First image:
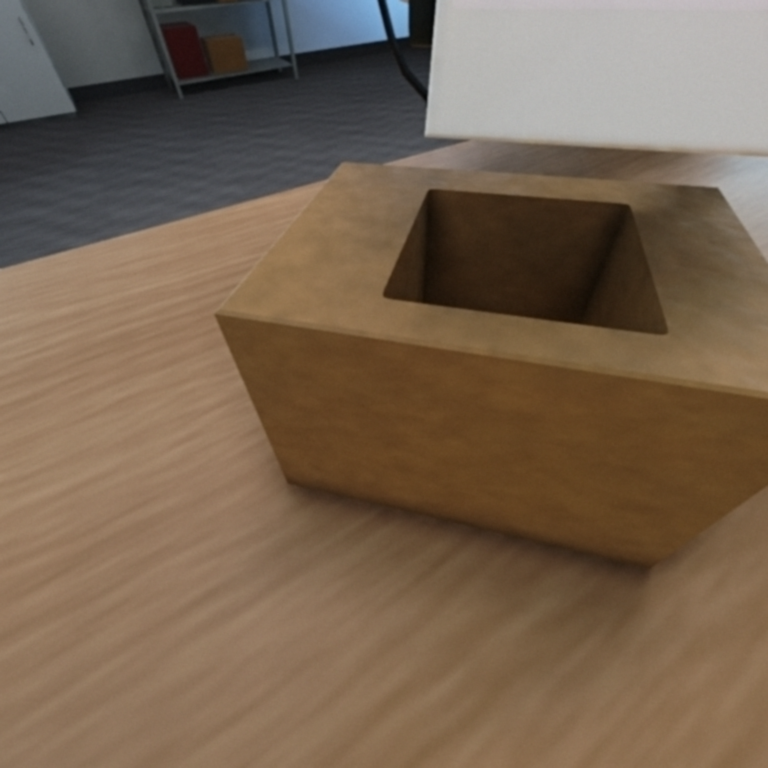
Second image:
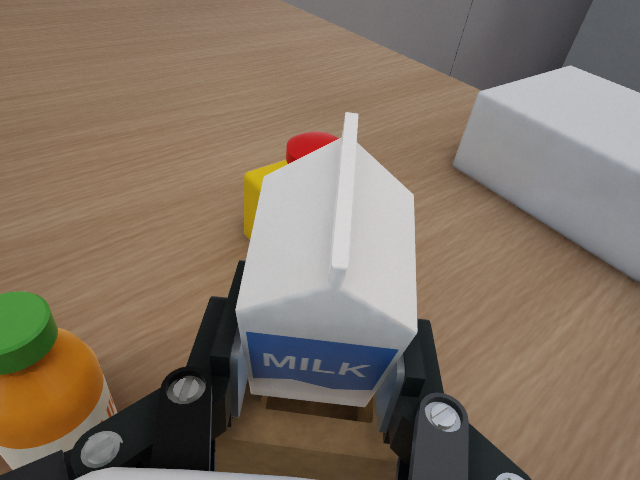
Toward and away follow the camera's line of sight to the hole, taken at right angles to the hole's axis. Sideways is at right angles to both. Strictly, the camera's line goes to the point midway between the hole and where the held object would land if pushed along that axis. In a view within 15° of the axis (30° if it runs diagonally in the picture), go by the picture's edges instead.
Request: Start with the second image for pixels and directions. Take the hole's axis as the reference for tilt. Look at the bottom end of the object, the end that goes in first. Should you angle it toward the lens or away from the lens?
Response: toward

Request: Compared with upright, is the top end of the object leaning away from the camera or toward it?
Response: toward

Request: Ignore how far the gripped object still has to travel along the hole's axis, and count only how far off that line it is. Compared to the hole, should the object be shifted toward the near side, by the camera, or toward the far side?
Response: Toward the far side, 3 mm.

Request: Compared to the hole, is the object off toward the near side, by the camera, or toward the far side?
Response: Toward the near side, 3 mm.

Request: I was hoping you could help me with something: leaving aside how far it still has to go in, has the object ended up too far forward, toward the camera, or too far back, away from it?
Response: forward

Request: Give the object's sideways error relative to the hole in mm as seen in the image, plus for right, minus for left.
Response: -4 mm

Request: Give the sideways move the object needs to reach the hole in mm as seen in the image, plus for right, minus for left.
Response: +4 mm

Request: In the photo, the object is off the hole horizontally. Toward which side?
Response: The left side
